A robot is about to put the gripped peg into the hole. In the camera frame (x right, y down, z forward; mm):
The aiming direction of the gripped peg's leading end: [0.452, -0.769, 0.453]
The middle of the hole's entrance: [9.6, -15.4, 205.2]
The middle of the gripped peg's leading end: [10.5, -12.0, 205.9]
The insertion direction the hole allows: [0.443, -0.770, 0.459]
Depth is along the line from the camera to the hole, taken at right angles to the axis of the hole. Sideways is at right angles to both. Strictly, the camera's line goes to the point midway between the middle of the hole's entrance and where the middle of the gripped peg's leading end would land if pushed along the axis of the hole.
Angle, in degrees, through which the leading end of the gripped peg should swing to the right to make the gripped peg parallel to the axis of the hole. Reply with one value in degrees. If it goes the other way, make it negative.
-0.5

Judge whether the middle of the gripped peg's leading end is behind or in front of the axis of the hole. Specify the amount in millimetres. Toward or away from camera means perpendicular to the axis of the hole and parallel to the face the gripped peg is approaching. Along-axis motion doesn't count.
behind, 2 mm

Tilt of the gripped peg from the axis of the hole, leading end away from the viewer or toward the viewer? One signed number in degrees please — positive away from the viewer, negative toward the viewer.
-0.4

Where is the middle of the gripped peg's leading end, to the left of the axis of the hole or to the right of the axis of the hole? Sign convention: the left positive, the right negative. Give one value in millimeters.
-2
